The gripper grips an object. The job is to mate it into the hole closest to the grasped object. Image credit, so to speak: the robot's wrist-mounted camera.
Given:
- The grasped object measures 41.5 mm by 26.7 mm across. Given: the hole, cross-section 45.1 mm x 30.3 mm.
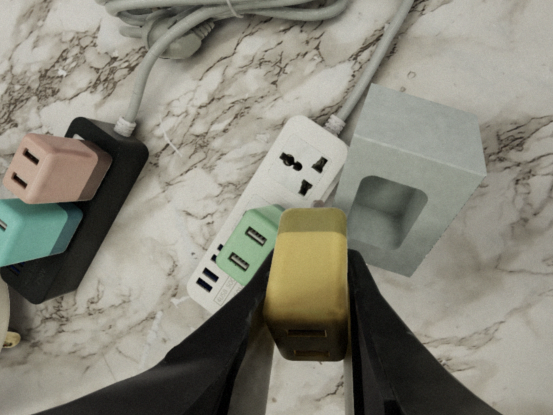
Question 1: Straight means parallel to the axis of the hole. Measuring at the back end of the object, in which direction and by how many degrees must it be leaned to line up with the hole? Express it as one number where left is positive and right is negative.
+12°

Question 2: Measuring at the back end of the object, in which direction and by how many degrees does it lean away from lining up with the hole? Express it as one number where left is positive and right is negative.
-12°

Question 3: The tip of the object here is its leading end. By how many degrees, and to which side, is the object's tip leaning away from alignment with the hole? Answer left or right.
12 degrees, left

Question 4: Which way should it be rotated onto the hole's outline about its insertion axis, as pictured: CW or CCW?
CW

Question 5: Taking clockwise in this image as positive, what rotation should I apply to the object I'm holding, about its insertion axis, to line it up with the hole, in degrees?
+14°

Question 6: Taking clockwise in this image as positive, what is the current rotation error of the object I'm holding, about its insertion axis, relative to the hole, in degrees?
-14°

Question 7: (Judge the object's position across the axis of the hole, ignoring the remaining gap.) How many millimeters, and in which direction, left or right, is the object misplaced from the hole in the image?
29 mm, left

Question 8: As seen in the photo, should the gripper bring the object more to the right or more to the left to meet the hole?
It should bring it more to the right.

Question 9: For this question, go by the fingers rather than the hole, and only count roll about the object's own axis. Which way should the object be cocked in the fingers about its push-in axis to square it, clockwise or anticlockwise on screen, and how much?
clockwise, 6°
